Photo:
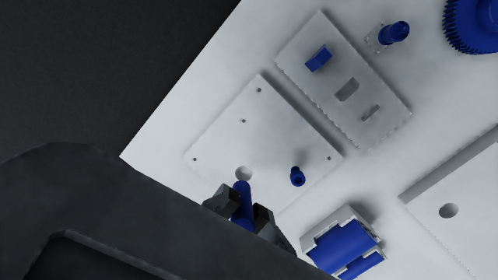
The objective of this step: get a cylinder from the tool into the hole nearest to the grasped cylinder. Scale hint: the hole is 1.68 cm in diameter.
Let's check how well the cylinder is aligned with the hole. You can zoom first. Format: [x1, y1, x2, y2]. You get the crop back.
[180, 140, 290, 250]
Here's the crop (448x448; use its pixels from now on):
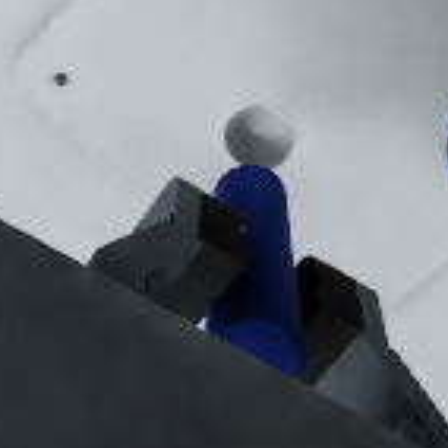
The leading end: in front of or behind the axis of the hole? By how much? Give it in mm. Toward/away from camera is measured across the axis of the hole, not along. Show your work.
Leading end at (249, 197), hole at (259, 138)
Gap along the axis ≈ 25.5 mm
Pushed straight in, it lands at (260, 142)
Its miss has a component of 3.5 px away from the viewer
Scale that way ≈ 3.78 px/mm
Offset = 3.5 / 3.78 = 0.9 mm
=> Behind, 0.9 mm
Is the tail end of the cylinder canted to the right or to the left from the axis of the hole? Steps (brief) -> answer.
Leading end at (249, 197)
30 mm back along its center line: (251, 285)
If it were straight, that would be at (232, 284)
The difference has a component of 19.2 px to the right
At about 5.62 px/mm, that's 19.2 / 5.62 = 3.4 mm
Its tail end leans asin(3.4 / 30) = 7° that way, so its leading end points to the left
=> Right
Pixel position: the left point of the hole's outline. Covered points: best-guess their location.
(224, 131)
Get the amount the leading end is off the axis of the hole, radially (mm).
1.0 mm
